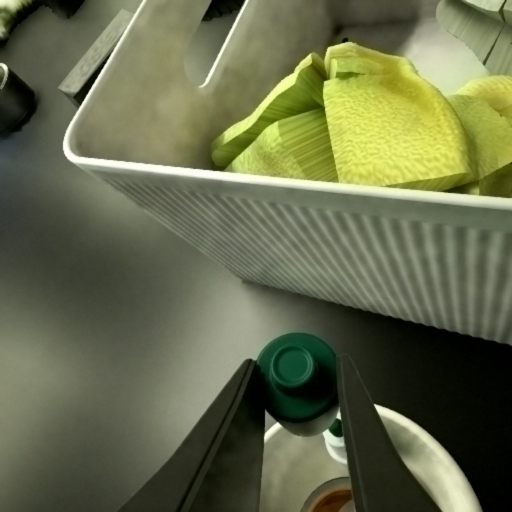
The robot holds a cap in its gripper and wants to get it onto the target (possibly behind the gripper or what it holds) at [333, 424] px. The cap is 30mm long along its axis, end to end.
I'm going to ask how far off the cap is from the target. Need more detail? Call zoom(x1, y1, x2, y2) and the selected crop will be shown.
zoom(230, 320, 350, 440)
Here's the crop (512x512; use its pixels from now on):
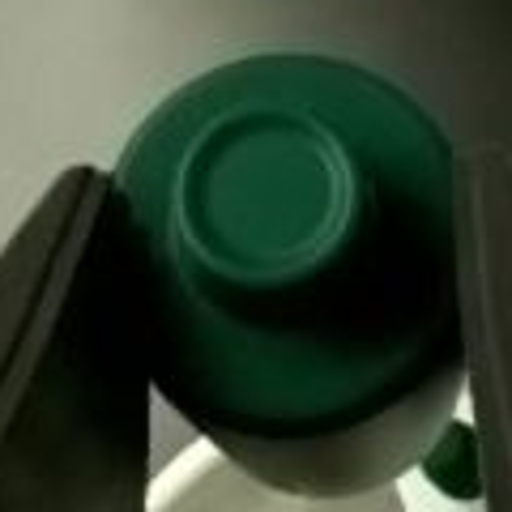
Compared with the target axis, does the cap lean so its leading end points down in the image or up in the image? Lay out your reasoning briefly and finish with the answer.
Leading end at [325, 352]
20 mm back along its center line: [285, 246]
If it were straight, that would be at [214, 288]
The difference has a component of 37.3 px up in the image
At about 19.52 px/mm, that's 37.3 / 19.52 = 1.9 mm
Its tail end leans asin(1.9 / 20) = 5° that way, so its leading end points down in the image
=> down
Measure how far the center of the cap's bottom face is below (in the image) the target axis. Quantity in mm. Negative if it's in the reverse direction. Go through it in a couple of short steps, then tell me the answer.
Leading end at [325, 352], target at [440, 446]
Gap along the axis ≈ 31.5 mm
Pushed straight on, it lands at [447, 423]
Its miss has a component of 22.0 px up in the image
Scale that way ≈ 14.26 px/mm
Offset = 22.0 / 14.26 = 1.5 mm
=> -1.5
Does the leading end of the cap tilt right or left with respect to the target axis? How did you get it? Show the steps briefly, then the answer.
Leading end at [325, 352]
20 mm back along its center line: [285, 246]
If it were straight, that would be at [214, 288]
The difference has a component of 69.5 px right
At about 18.26 px/mm, that's 69.5 / 18.26 = 3.8 mm
Its tail end leans asin(3.8 / 20) = 11° that way, so its leading end points left
=> left
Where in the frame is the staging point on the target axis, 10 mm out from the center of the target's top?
[406, 428]
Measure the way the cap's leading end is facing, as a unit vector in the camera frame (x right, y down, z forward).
[0.20, 0.55, 0.81]
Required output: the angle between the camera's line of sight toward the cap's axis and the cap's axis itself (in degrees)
16°
